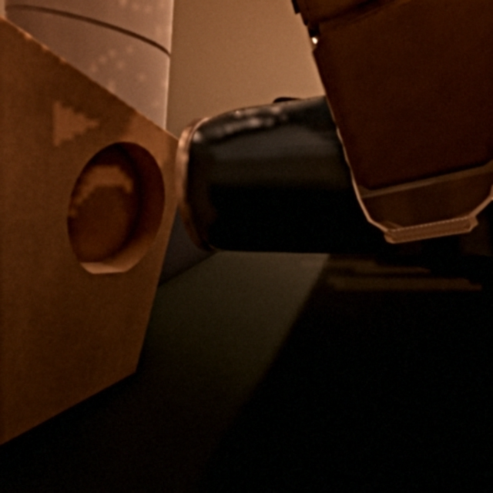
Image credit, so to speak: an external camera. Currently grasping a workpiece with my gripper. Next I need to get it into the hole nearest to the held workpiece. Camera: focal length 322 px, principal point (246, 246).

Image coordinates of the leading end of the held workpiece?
(211, 187)
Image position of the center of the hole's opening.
(124, 211)
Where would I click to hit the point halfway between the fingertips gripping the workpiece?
(405, 206)
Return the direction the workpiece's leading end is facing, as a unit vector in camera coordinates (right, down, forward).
[-0.93, -0.01, 0.36]
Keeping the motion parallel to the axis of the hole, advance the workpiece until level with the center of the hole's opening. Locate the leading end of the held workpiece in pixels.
(139, 171)
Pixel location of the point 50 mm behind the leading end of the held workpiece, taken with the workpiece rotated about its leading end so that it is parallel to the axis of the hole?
(341, 217)
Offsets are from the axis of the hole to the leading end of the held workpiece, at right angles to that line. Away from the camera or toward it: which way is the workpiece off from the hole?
away
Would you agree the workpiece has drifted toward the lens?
No
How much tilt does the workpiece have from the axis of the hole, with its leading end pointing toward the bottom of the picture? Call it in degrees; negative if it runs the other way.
14
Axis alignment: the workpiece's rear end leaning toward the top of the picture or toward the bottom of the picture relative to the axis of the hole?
up
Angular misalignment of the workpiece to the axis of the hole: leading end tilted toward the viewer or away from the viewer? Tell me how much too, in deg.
away, 3 degrees
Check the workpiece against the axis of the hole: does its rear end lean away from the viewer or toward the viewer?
toward
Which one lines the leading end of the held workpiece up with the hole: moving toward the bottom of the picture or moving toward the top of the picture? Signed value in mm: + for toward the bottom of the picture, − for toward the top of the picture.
18
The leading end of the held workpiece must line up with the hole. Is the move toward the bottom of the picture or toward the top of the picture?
down
